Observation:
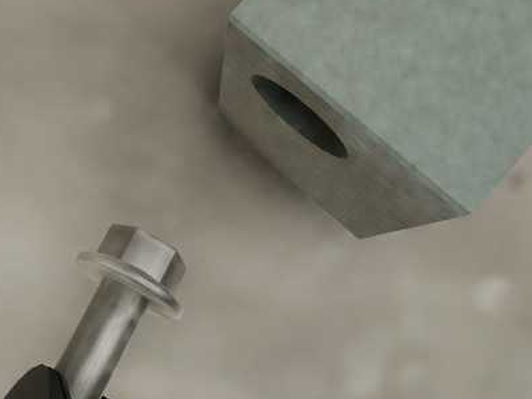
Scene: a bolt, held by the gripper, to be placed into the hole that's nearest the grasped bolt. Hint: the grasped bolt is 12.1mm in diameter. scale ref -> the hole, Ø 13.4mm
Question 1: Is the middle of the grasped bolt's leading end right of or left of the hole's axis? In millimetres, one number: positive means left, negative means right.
2.6

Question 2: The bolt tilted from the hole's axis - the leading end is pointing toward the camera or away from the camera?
Away

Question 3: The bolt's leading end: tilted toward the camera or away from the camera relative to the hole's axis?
Away

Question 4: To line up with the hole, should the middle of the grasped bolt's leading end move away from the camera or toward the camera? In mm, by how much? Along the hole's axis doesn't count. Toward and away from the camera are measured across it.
Away, 3.6 mm

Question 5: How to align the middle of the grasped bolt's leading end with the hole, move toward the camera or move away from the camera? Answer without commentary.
Away

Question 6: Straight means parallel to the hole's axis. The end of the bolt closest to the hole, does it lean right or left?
It leans left.

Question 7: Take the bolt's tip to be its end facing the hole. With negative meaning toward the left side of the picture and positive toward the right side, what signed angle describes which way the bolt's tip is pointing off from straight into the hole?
-13°
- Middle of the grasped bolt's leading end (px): (150, 243)
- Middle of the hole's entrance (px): (298, 116)
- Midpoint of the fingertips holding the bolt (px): (55, 378)
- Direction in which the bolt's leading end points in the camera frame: [0.48, -0.81, 0.34]
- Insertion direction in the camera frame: [0.68, -0.73, 0.07]
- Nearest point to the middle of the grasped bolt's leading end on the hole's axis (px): (169, 260)
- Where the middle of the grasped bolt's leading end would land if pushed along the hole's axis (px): (284, 95)
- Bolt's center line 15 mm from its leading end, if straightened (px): (51, 352)
